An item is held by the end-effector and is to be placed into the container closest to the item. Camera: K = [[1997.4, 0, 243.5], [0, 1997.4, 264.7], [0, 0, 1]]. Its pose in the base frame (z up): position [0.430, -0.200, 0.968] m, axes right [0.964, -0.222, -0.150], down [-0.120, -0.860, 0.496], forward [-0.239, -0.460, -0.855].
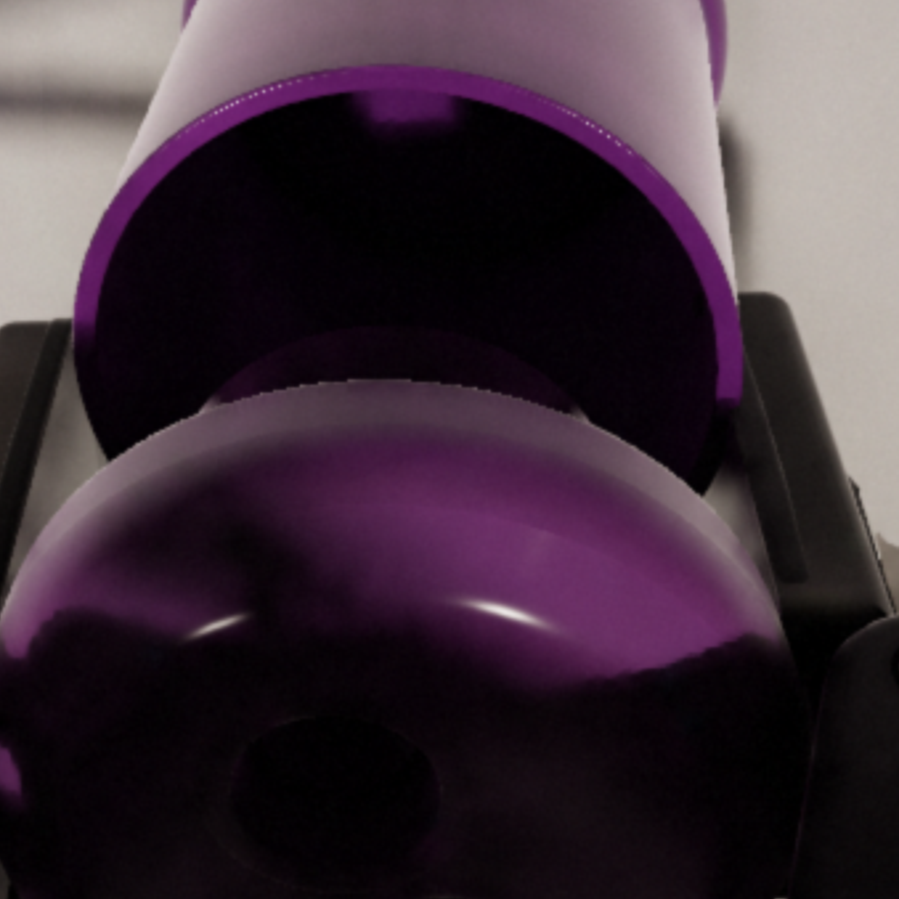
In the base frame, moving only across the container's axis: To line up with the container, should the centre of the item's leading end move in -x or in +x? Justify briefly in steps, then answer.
Move right ≈ -0.8 mm, along [0.95, -0.30, 0.00]
Move away from the camera ≈ -9.8 mm, along [-0.30, -0.95, 0.00]
x: -0.8 × 0.95 + -9.8 × -0.3 = 2.2 mm
Final answer: +x
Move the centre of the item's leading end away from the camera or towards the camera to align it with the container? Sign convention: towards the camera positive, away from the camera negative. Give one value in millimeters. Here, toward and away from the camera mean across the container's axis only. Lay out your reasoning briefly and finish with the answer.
Leading end at (391, 511), container at (399, 373)
Gap along the axis ≈ 1.4 mm
Pushed straight in, it lands at (392, 498)
Its miss has a component of 124.4 px away from the camera
Scale that way ≈ 12.65 px/mm
Offset = 124.4 / 12.65 = 9.8 mm
Final answer: 9.8
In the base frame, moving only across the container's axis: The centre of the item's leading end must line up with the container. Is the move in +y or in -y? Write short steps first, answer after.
Move right ≈ -0.8 mm, along [0.95, -0.30, 0.00]
Move away from the camera ≈ -9.8 mm, along [-0.30, -0.95, 0.00]
y: -0.8 × -0.3 + -9.8 × -0.95 = 9.6 mm
Final answer: +y
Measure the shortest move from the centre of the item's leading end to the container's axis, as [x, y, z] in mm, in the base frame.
[2.2, 9.6, 0.0]
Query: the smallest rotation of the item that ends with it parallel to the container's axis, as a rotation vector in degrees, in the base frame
[-2, -4, 0]
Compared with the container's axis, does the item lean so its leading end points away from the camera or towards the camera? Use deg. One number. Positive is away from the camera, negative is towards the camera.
-1
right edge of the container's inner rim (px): (712, 421)
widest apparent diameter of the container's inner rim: 621 px
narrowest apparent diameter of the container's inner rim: 515 px
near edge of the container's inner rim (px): (440, 93)
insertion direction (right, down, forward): [0.15, -0.50, 0.85]
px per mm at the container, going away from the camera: 13.2
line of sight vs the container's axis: 33°
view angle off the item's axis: 38°
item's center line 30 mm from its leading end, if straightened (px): (341, 854)
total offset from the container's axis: 9.9 mm
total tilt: 4°
